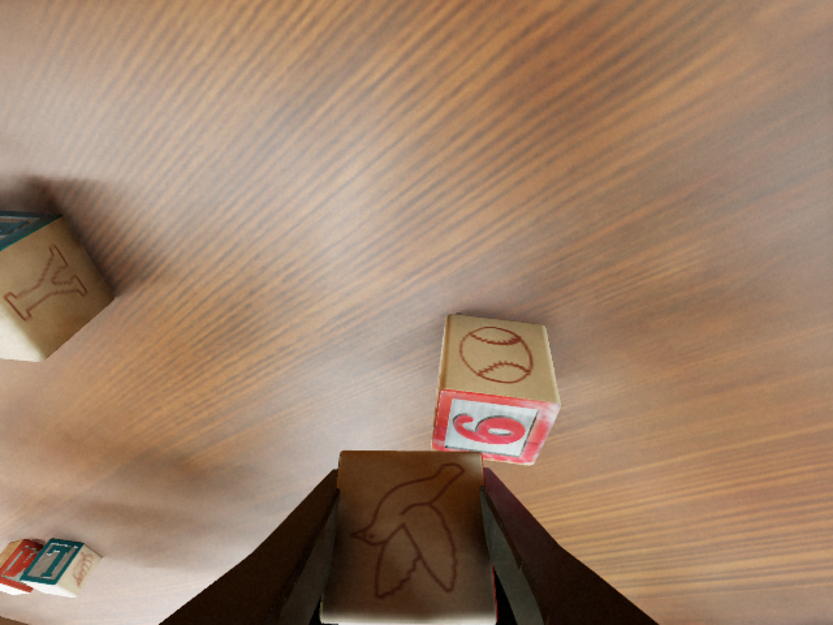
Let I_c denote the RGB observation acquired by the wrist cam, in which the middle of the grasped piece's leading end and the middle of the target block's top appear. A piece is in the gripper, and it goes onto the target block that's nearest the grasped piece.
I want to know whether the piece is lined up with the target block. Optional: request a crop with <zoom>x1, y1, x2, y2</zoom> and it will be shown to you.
<zoom>150, 115, 660, 625</zoom>
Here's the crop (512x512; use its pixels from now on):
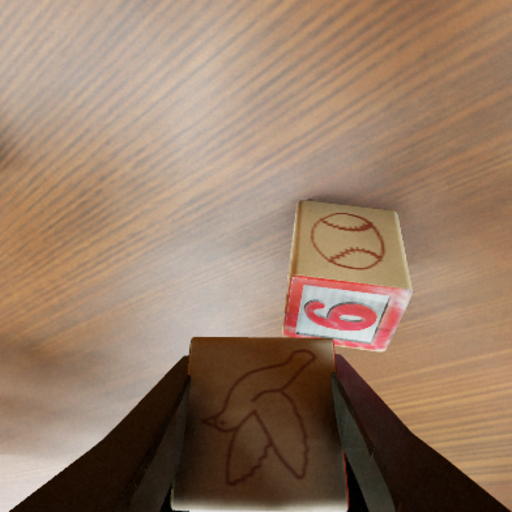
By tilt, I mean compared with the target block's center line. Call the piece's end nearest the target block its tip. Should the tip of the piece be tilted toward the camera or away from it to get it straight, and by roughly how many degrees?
Away from the camera, 13°
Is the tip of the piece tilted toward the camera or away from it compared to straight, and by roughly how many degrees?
Toward the camera, 13°
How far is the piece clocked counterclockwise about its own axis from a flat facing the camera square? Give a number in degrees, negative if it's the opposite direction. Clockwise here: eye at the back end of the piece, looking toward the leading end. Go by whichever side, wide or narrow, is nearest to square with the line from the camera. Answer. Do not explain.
1
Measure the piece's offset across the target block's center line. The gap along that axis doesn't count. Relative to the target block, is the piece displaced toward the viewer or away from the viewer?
Toward the viewer
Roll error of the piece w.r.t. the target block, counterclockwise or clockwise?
Counterclockwise
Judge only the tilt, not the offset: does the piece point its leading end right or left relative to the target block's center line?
Left
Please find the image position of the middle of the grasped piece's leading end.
(262, 355)
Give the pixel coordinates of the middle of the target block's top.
(341, 317)
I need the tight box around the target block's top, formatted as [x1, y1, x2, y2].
[281, 274, 416, 353]
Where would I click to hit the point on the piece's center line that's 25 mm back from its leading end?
(261, 482)
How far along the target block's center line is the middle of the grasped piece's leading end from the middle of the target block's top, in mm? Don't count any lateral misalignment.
13.2 mm
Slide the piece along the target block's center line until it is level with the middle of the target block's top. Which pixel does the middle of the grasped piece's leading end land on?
(269, 309)
